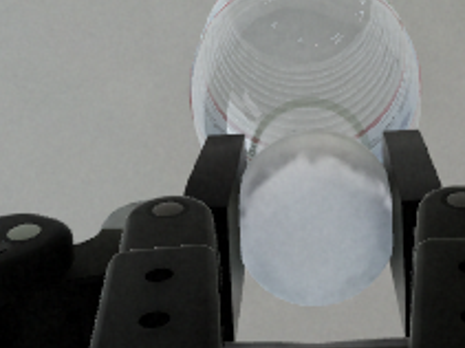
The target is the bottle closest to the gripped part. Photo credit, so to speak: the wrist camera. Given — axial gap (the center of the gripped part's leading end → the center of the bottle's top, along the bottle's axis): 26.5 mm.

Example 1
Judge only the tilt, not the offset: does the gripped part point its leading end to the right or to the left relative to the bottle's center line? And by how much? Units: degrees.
0.6° right
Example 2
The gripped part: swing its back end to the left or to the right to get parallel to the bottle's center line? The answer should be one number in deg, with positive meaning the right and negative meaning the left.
0.6
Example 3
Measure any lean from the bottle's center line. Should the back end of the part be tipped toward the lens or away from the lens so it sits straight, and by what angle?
Away from the lens, 3.9°
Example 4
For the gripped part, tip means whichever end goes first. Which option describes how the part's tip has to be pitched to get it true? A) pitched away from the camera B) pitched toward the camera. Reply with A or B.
B
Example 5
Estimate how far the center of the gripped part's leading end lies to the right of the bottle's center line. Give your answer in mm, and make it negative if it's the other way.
0.5
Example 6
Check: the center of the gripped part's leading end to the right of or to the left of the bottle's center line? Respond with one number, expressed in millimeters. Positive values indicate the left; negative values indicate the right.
-0.5
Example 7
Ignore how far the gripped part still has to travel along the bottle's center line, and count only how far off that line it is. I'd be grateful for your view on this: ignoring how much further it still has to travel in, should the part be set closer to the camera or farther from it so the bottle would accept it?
farther
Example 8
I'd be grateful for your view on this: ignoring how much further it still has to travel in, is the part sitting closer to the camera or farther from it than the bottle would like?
closer
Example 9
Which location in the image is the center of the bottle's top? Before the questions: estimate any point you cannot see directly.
(310, 177)
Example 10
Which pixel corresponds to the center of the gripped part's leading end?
(315, 204)
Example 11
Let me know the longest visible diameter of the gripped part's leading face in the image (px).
157
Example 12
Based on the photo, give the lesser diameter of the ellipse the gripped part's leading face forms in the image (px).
151
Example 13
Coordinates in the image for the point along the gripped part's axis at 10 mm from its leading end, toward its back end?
(316, 227)
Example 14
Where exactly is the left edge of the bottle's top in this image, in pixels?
(257, 181)
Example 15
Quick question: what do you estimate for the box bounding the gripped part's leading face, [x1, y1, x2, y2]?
[236, 128, 393, 280]
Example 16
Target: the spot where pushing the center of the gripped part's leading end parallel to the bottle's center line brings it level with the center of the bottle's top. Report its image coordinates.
(311, 147)
